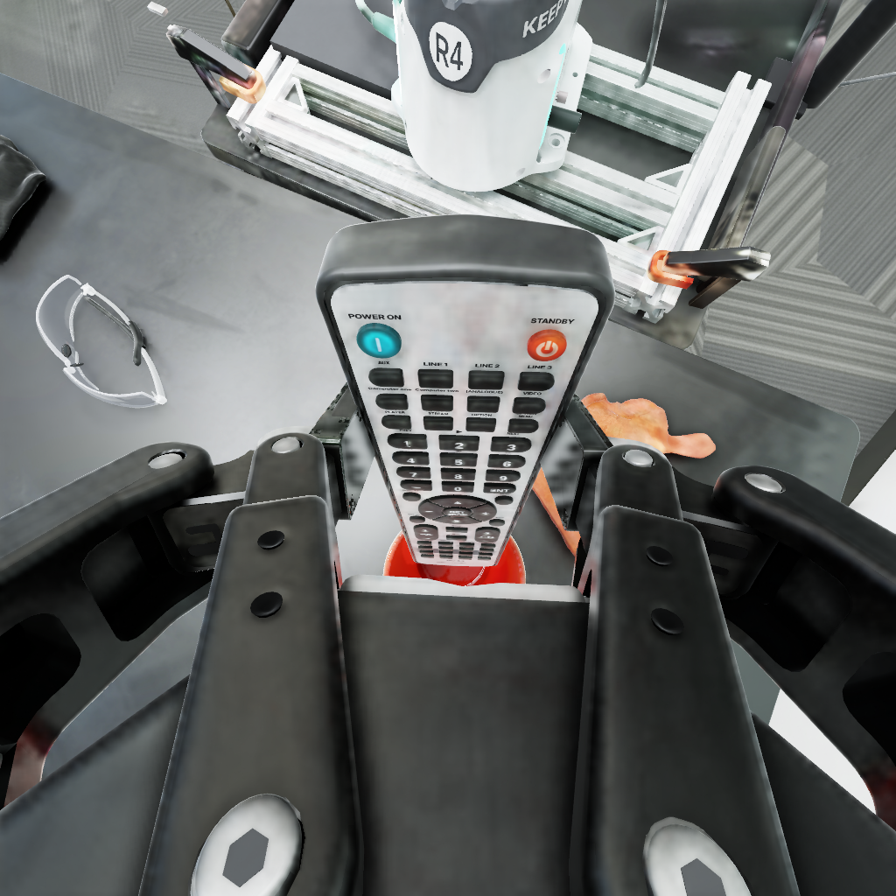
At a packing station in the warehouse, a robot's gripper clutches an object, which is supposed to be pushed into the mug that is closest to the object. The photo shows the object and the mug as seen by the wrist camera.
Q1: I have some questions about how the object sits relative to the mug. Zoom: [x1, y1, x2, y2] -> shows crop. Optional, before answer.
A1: [190, 366, 720, 896]
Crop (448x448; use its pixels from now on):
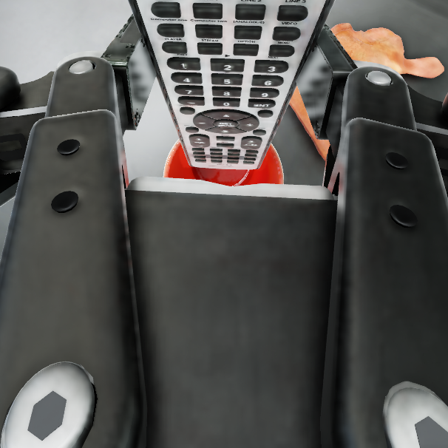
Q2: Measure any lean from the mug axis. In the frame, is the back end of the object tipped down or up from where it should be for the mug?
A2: up
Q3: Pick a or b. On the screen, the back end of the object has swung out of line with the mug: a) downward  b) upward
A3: b
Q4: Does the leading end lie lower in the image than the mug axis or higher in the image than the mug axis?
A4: Higher
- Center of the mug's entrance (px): (223, 179)
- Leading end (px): (224, 156)
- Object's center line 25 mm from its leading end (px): (224, 147)
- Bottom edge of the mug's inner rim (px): (223, 239)
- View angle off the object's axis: 14°
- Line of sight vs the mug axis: 11°
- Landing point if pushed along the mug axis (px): (224, 155)
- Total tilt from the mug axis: 21°
